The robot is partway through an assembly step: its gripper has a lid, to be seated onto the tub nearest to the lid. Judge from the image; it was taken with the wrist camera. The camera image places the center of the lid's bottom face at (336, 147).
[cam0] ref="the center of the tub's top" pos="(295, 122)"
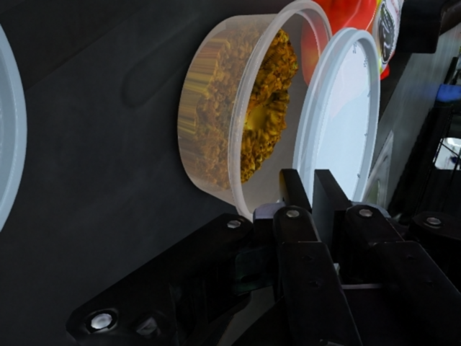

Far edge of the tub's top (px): (326, 131)
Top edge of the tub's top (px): (323, 7)
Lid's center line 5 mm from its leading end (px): (345, 148)
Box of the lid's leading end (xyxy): [291, 27, 367, 258]
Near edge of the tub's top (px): (242, 108)
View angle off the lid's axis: 74°
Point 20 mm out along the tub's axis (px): (331, 130)
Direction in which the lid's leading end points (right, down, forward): [-0.85, -0.18, 0.49]
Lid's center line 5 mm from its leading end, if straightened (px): (345, 149)
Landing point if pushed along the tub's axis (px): (300, 138)
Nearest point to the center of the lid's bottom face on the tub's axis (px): (333, 131)
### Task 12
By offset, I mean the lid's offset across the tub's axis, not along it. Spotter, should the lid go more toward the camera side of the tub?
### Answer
Yes
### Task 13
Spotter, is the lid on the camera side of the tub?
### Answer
No
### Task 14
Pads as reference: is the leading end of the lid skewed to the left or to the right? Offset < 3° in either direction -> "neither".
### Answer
Left
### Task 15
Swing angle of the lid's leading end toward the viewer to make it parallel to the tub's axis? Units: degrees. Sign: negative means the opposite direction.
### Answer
1
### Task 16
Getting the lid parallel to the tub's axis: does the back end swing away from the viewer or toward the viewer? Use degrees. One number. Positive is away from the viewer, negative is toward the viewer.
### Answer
1
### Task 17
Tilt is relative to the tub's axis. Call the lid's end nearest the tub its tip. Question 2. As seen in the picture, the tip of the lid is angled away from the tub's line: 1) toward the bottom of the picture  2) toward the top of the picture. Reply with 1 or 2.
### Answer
1
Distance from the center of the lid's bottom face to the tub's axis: 15.7 mm
